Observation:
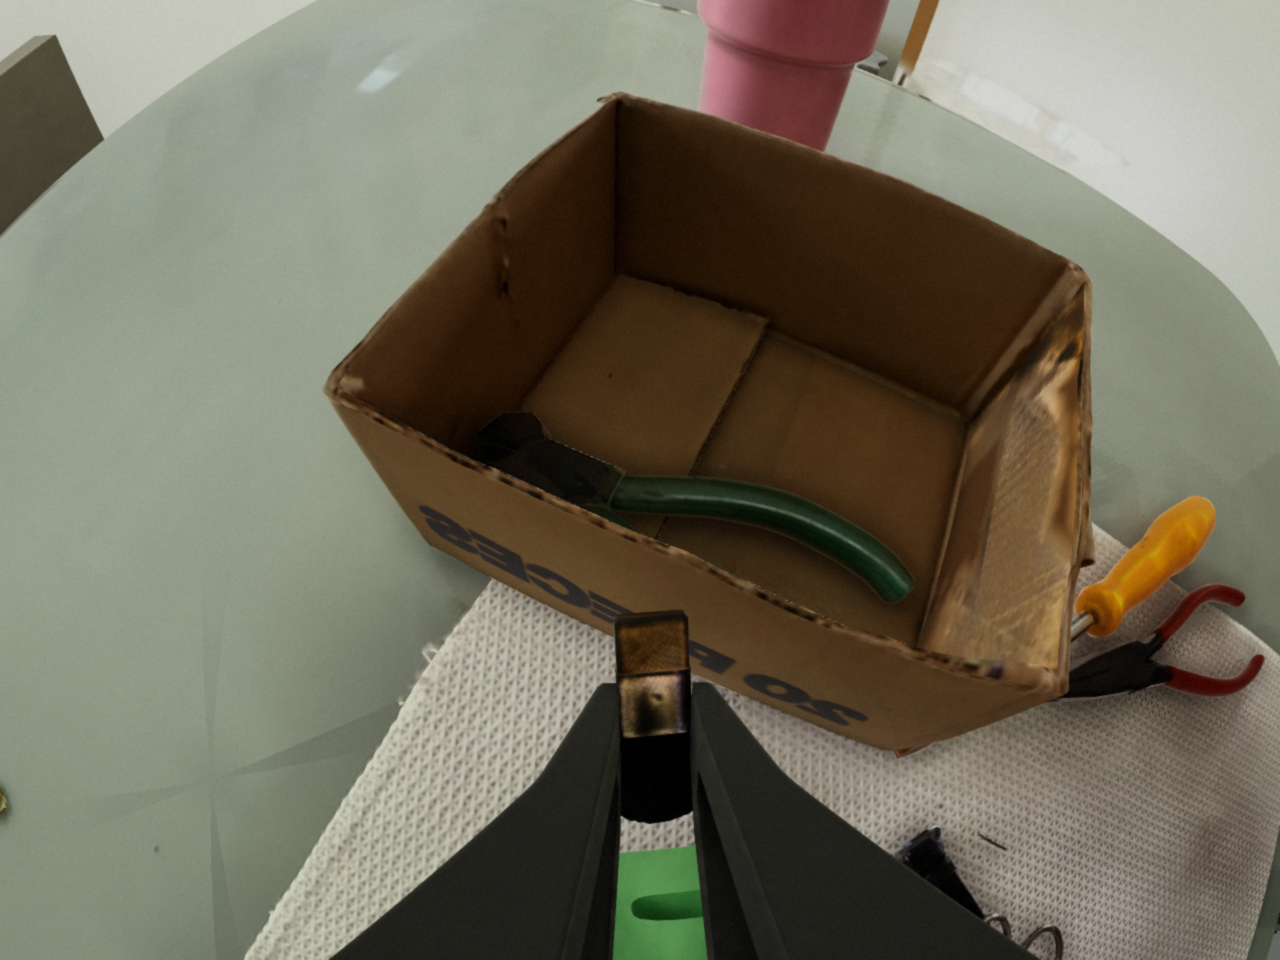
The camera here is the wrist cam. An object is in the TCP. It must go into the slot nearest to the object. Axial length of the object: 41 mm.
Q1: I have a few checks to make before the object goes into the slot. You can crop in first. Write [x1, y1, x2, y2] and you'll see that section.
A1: [320, 410, 870, 960]
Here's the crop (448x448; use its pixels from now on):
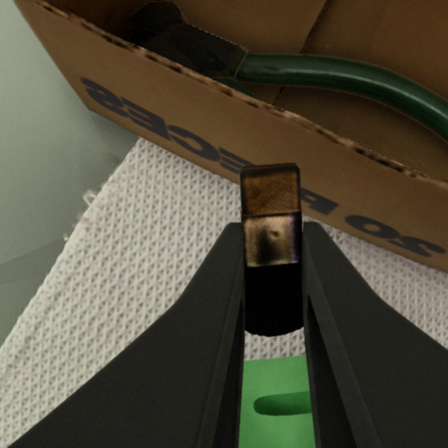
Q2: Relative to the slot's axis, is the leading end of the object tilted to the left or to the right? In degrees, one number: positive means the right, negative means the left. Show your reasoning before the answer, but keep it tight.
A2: Leading end at x=276, y=331
30 mm back along its center line: x=271, y=216
If it were straight, that would be at x=275, y=215
The difference has a component of 3.7 px to the left
At about 4.94 px/mm, that's 3.7 / 4.94 = 0.7 mm
Its rear end leans asin(0.7 / 30) = 1° that way, so its leading end points to the right
=> 1
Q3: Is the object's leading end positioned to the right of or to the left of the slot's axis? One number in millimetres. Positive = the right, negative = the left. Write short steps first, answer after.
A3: Leading end at x=276, y=331, slot at x=298, y=403
Gap along the axis ≈ 25.8 mm
Pushed straight in, it lands at x=276, y=408
Its miss has a component of 22.2 px to the left
Scale that way ≈ 3.99 px/mm
Offset = 22.2 / 3.99 = 5.6 mm
=> -5.6
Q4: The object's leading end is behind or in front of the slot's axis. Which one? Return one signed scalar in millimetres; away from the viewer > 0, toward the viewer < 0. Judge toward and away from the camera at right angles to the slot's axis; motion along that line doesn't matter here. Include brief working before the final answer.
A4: Leading end at x=276, y=331, slot at x=298, y=403
Gap along the axis ≈ 25.8 mm
Pushed straight in, it lands at x=276, y=408
Its miss has a component of 5.1 px toward the viewer
Scale that way ≈ 2.66 px/mm
Offset = 5.1 / 2.66 = 1.9 mm
=> -1.9
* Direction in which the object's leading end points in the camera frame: [0.04, 0.99, 0.14]
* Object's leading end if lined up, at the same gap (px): x=300, y=326
